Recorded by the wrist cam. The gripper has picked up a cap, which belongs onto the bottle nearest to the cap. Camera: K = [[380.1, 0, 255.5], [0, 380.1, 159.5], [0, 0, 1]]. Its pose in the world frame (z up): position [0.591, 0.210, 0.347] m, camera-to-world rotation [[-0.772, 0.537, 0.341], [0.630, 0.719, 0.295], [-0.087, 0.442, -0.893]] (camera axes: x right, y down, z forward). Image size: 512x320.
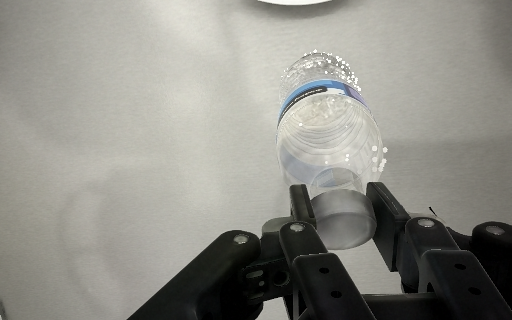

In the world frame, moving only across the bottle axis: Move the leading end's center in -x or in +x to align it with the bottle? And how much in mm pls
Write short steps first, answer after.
Move right ≈ 1.2 mm, along [-0.91, 0.42, 0.00]
Move away from the camera ≈ 2.2 mm, along [0.42, 0.91, 0.00]
x: 1.2 × -0.91 + 2.2 × 0.42 = -0.2 mm
=> 0.2 mm -x
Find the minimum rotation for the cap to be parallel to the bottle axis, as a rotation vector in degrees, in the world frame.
[19, -9, 0]
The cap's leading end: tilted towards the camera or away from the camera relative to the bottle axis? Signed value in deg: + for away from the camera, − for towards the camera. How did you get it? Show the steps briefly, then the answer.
Leading end at (337, 209)
10 mm back along its center line: (340, 229)
If it were straight, that would be at (339, 223)
The difference has a component of 7.1 px away from the camera
At about 1.98 px/mm, that's 7.1 / 1.98 = 3.6 mm
Its rear end leans asin(3.6 / 10) = 21° that way, so its leading end points towards the camera
=> -21
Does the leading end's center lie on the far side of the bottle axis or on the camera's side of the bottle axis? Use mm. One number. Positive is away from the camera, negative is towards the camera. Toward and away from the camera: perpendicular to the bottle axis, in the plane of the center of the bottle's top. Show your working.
Leading end at (337, 209), bottle at (338, 200)
Gap along the axis ≈ 10.5 mm
Pushed straight on, it lands at (334, 196)
Its miss has a component of 4.0 px towards the camera
Scale that way ≈ 1.85 px/mm
Offset = 4.0 / 1.85 = 2.2 mm
=> -2.2
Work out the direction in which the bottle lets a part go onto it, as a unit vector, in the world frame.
[0.00, 0.00, -1.00]
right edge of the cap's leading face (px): (371, 203)
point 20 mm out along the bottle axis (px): (343, 226)
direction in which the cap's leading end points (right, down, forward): [-0.01, -0.73, 0.69]
